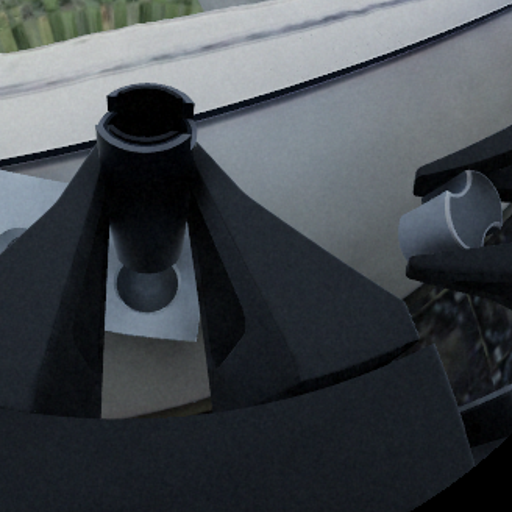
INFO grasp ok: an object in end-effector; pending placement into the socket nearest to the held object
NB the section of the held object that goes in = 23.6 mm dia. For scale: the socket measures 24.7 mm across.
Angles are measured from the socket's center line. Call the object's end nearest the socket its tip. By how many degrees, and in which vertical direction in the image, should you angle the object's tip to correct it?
20° up
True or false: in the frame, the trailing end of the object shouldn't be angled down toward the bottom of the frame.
False
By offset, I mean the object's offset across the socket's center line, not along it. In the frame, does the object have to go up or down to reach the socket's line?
It has to go down in the frame.
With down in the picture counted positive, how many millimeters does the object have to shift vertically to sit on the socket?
12.7 mm
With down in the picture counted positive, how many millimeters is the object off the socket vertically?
-12.7 mm
